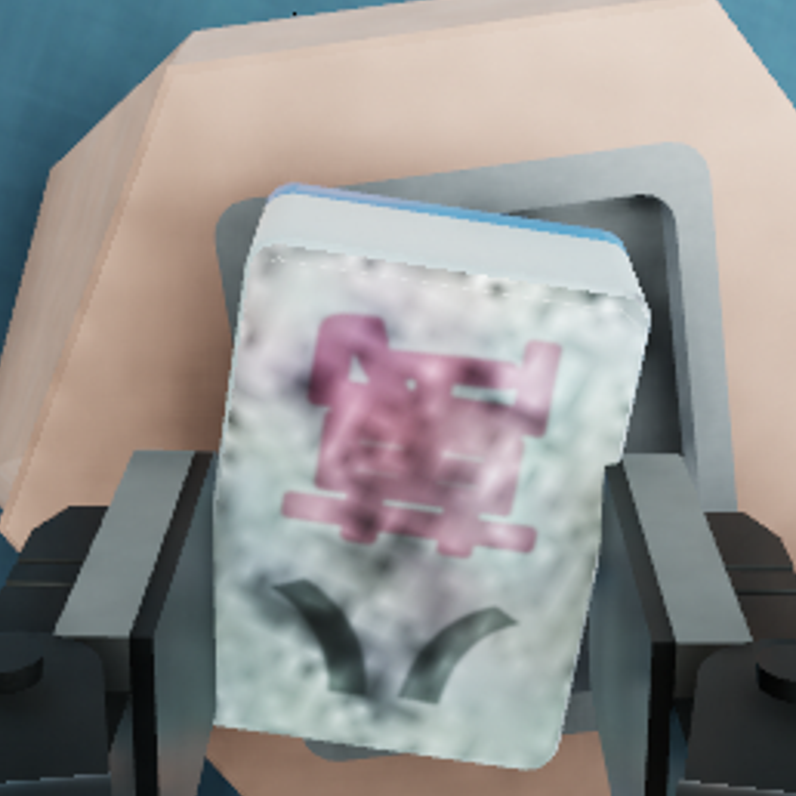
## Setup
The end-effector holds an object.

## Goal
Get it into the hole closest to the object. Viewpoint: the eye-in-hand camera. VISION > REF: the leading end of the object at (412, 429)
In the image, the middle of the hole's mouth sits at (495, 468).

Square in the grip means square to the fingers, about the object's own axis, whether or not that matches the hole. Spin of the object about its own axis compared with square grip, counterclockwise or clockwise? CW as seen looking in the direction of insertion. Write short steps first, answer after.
Across its leading end, its midline runs from (238, 403) to (585, 456)
Square in the fingers, that would run from (237, 428) to (588, 431)
So it's rolled about 9° clockwise
Final answer: clockwise
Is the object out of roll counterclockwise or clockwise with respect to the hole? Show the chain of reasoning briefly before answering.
Across its leading end, its midline runs from (238, 403) to (585, 456)
Matched to the hole, that would run from (239, 451) to (587, 407)
So it's rolled about 17° clockwise
Final answer: clockwise
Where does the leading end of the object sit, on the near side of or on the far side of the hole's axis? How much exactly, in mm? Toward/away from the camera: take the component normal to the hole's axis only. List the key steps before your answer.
Leading end at (412, 429), hole at (495, 468)
Gap along the axis ≈ 2.0 mm
Pushed straight in, it lands at (412, 421)
Its miss has a component of 49.5 px to the near side
Scale that way ≈ 9.95 px/mm
Offset = 49.5 / 9.95 = 5.0 mm
Final answer: near side, 5.0 mm
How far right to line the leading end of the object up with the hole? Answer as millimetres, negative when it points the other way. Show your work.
Leading end at (412, 429), hole at (495, 468)
Gap along the axis ≈ 2.0 mm
Pushed straight in, it lands at (412, 421)
Its miss has a component of 81.3 px left
Scale that way ≈ 10.67 px/mm
Offset = 81.3 / 10.67 = 7.6 mm
Final answer: 7.6
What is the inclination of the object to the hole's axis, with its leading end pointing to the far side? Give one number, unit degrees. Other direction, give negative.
1
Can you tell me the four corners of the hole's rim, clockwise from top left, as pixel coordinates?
(253, 245), (672, 190), (720, 676), (334, 721)
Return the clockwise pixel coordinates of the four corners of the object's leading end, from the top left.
(270, 175), (629, 231), (543, 664), (208, 615)
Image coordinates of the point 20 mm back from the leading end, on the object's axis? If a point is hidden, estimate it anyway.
(410, 514)
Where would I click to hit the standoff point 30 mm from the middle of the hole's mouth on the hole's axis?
(508, 612)
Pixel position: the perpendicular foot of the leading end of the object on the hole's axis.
(496, 476)
